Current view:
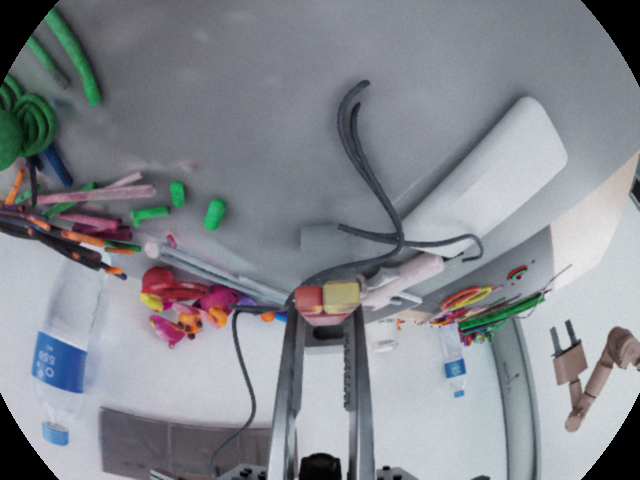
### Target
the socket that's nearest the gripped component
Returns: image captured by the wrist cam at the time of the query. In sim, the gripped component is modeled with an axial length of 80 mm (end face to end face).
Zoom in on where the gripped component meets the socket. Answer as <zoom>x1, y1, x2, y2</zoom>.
<zoom>260, 210, 400, 350</zoom>
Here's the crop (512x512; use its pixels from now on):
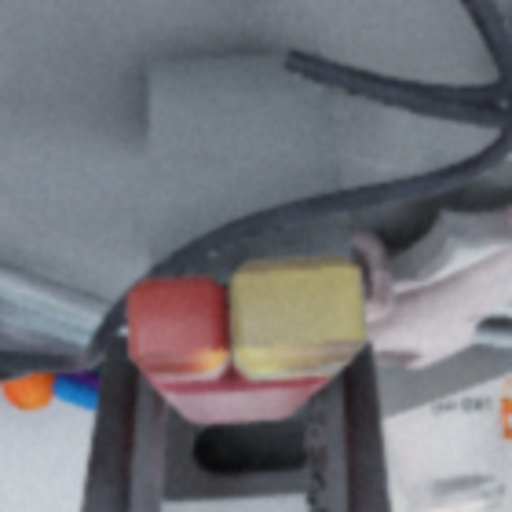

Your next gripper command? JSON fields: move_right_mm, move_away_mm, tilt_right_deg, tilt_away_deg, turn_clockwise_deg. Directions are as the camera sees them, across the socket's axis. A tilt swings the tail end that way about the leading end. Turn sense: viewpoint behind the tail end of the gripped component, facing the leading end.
{"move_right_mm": 4.3, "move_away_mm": -6.5, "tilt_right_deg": -1, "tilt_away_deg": 12, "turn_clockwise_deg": 0}
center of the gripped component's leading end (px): (238, 391)
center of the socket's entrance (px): (259, 434)
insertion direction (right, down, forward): [0.00, 0.57, 0.82]
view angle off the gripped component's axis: 5°

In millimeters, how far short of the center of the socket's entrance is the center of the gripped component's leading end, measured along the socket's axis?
Hard to tell when looking along the axis: roughly 0 to 11 mm. A side view would help.
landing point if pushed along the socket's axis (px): (238, 395)
